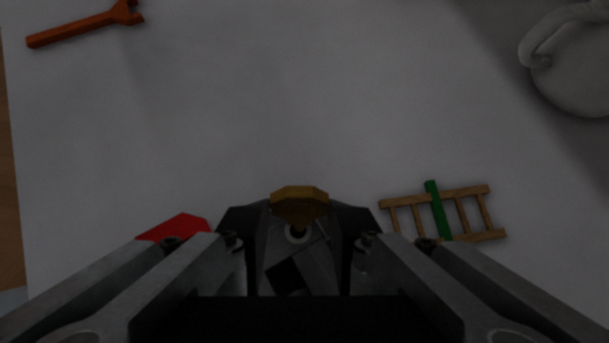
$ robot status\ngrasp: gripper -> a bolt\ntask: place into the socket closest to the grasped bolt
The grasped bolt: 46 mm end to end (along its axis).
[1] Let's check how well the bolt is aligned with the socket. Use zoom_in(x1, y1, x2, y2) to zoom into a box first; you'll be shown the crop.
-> zoom_in(240, 170, 340, 270)
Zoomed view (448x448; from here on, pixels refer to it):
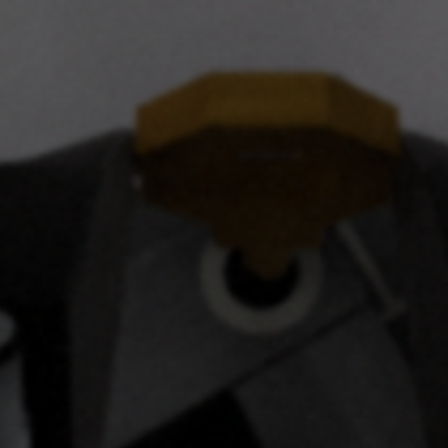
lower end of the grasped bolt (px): (267, 265)
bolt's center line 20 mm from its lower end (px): (267, 202)
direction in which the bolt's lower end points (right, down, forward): [-0.01, 0.50, 0.86]
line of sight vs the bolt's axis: 20°
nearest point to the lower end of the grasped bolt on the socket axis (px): (261, 269)
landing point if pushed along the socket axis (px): (268, 268)
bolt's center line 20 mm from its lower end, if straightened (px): (264, 232)
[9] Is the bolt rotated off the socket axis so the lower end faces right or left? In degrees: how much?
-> left, 1°
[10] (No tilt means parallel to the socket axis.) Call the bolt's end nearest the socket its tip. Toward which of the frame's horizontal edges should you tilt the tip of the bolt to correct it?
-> Toward the top edge
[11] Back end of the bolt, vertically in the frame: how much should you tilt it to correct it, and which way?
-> 10°, down
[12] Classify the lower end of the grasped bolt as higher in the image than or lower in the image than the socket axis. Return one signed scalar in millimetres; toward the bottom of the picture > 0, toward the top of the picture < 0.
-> -0.4
